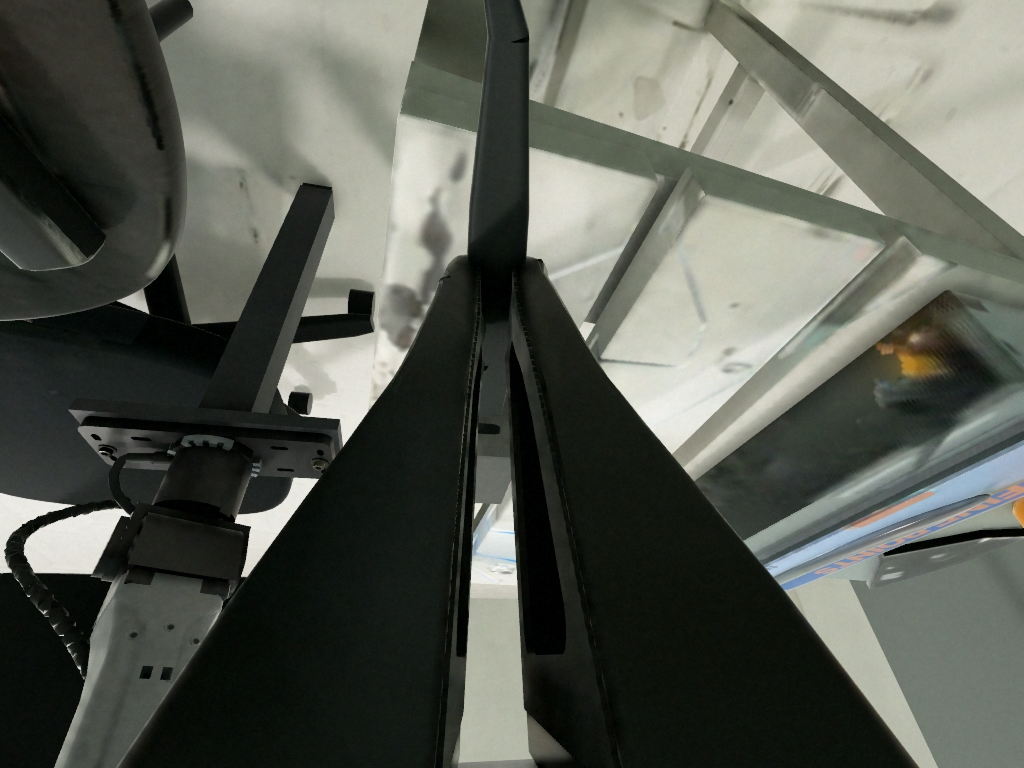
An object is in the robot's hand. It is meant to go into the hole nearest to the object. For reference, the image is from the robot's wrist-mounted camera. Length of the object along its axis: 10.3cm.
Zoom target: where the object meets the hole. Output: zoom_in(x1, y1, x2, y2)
zoom_in(390, 270, 560, 440)
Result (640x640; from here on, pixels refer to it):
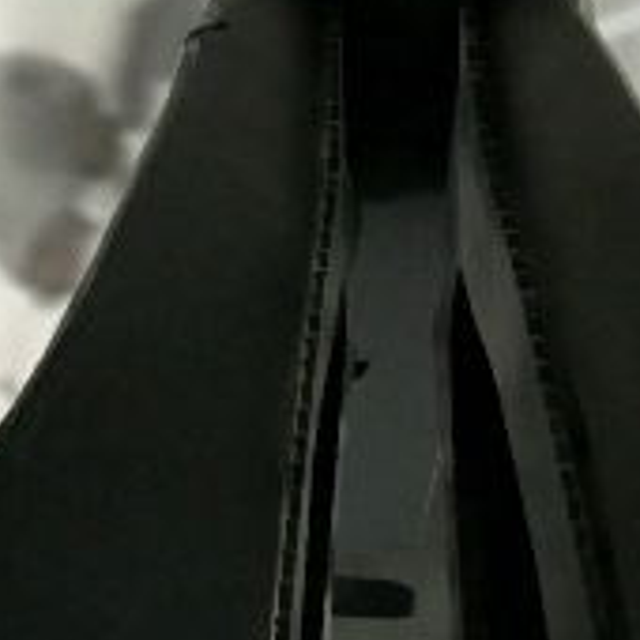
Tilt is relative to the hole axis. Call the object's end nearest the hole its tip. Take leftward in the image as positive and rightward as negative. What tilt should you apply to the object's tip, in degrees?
6°
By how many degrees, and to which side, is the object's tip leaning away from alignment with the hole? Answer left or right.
6 degrees, right
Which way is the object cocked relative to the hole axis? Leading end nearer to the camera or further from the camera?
further
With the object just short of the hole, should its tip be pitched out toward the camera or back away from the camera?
Out toward the camera
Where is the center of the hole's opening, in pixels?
[351, 596]
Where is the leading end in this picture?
[370, 540]
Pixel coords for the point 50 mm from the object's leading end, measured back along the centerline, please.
[390, 57]
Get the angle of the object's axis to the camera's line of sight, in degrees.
27 degrees
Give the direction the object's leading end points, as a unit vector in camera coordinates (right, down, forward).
[-0.06, 0.51, 0.86]
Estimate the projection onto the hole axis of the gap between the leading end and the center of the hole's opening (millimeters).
7.4 mm
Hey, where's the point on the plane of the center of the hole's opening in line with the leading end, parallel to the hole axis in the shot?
[353, 598]
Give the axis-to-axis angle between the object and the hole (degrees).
12 degrees
